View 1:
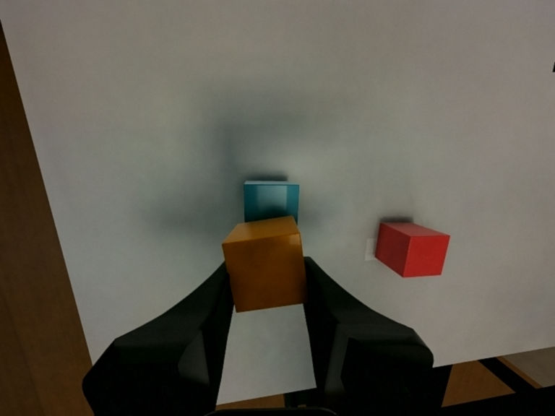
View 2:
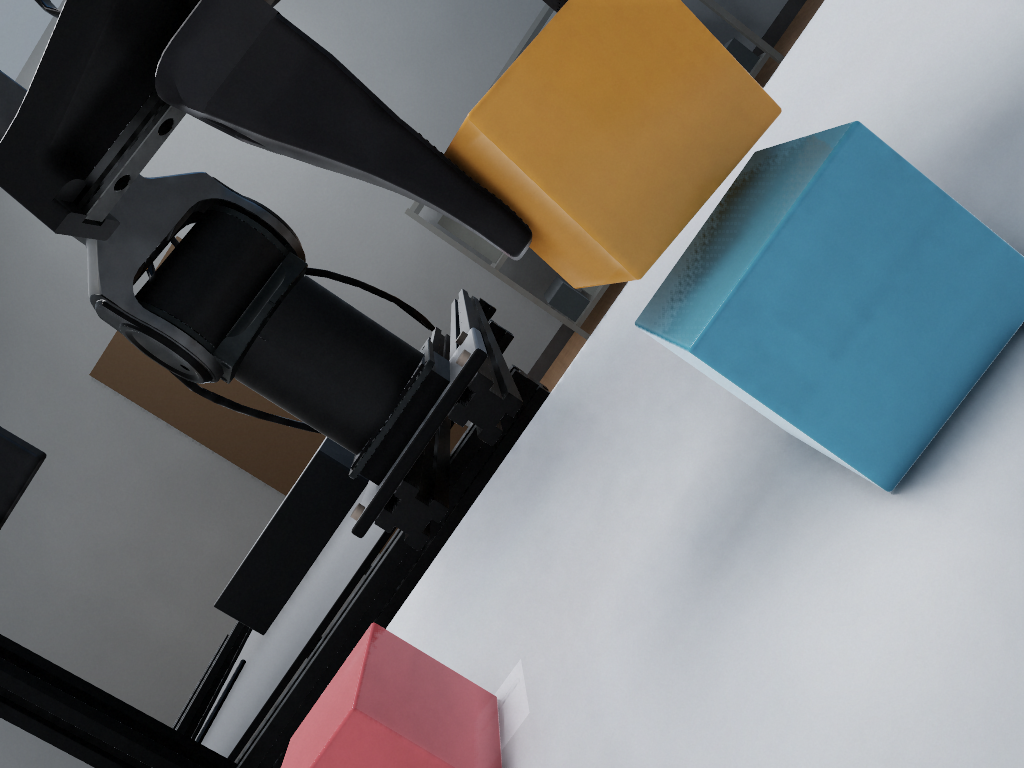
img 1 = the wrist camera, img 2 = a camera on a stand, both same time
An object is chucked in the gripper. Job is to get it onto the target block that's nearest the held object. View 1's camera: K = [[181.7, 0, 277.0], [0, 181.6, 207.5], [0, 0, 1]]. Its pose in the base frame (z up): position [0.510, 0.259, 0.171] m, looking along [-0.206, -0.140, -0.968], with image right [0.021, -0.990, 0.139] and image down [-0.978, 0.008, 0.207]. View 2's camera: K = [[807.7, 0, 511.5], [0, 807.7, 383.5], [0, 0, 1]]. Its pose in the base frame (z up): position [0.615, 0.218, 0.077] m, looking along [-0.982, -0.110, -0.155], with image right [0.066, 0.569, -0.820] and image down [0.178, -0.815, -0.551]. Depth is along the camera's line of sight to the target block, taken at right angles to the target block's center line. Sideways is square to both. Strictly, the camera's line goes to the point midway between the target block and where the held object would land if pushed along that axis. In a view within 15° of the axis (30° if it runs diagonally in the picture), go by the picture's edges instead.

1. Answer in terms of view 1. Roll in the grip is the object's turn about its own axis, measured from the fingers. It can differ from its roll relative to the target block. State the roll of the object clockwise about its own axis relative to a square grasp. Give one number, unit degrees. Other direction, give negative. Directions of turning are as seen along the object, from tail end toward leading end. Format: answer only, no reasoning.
-10

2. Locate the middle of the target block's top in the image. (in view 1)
(271, 211)

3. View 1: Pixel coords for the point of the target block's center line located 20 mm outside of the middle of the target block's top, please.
(275, 218)

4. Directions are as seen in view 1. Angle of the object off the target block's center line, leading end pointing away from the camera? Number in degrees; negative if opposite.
+4

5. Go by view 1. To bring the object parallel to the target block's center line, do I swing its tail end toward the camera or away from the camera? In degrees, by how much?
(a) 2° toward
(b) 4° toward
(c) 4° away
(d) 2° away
c

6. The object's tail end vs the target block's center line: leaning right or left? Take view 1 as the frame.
left

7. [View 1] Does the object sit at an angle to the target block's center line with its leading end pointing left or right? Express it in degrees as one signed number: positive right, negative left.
+7

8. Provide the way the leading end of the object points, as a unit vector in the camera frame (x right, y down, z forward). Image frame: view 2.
[0.74, 0.65, 0.20]

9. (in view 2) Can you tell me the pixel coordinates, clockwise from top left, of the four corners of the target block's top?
(755, 147), (858, 116), (687, 352), (629, 323)

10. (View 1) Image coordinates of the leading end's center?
(269, 245)

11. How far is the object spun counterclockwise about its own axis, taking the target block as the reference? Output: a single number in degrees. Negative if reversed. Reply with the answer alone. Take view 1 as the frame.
+9

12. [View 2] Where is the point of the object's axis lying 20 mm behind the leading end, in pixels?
(596, 138)

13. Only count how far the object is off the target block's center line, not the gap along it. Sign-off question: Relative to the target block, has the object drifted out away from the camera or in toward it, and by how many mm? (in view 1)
Out away from the camera, 22 mm

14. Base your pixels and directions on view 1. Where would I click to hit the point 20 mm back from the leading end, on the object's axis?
(268, 257)

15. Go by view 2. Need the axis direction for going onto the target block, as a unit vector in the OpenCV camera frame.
[0.82, 0.55, 0.16]

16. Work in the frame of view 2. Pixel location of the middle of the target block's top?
(725, 236)

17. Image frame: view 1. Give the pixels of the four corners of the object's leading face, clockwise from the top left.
(237, 223), (292, 215), (299, 266), (247, 274)

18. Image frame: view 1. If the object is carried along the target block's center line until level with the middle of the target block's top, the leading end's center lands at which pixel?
(268, 242)

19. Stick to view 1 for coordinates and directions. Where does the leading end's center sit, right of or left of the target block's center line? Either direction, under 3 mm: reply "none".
left

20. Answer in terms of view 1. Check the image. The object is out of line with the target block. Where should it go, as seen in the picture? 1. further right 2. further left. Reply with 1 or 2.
1

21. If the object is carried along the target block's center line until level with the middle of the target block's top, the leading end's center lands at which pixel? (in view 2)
(692, 227)

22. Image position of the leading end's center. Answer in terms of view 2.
(668, 210)

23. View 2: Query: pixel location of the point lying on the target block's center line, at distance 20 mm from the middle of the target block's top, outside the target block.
(631, 166)

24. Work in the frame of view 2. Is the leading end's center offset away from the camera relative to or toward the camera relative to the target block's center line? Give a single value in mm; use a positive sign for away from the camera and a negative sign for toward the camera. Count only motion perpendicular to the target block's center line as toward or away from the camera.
+24

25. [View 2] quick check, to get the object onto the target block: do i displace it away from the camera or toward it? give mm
toward the camera, 24 mm
